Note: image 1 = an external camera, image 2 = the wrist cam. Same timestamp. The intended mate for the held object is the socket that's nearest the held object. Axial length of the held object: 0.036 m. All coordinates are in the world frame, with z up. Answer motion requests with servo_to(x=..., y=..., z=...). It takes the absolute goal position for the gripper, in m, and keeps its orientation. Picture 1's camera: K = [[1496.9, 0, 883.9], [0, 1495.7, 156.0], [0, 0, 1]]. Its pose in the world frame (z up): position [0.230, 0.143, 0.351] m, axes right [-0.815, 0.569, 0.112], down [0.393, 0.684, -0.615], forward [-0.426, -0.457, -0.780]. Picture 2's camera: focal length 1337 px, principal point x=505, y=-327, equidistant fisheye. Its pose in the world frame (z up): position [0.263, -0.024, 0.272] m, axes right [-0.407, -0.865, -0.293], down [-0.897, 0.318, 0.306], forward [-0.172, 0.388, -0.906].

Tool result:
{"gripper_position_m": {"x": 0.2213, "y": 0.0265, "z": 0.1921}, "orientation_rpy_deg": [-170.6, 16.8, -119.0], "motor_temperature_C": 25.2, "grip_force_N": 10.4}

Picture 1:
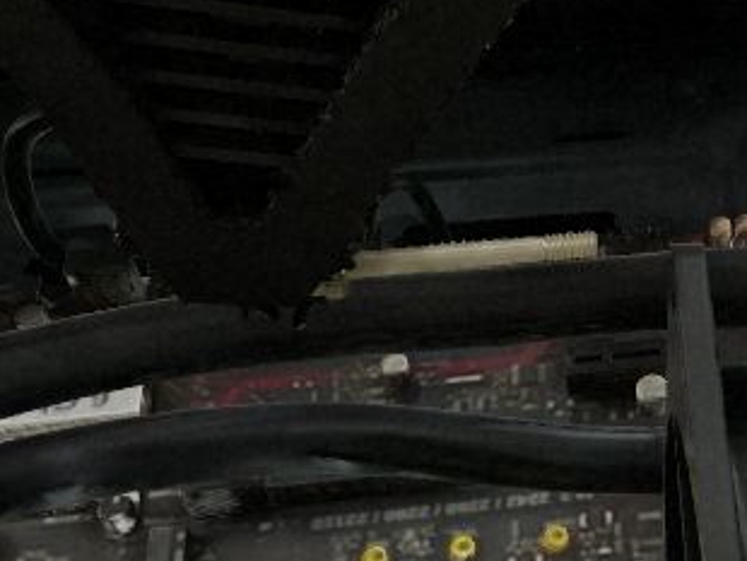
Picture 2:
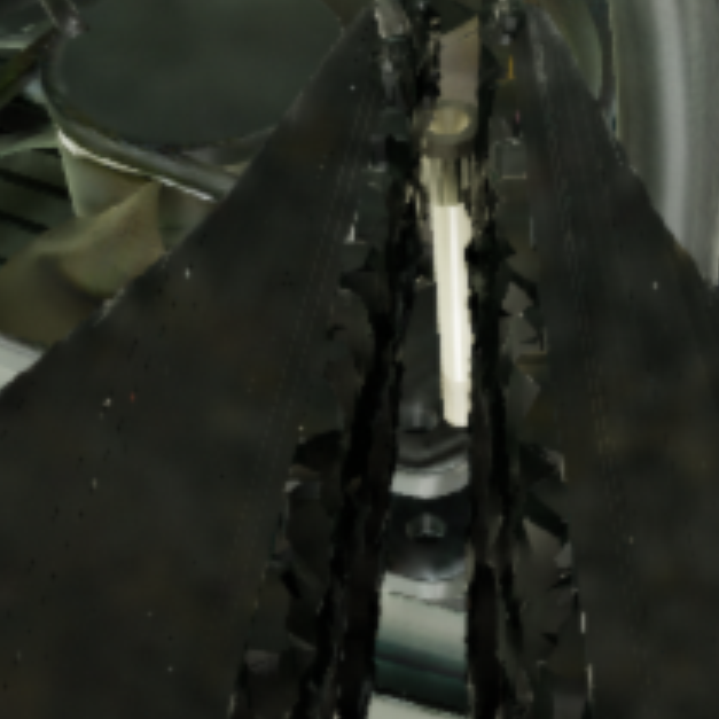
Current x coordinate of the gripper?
0.2213 m

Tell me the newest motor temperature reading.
25.2 C
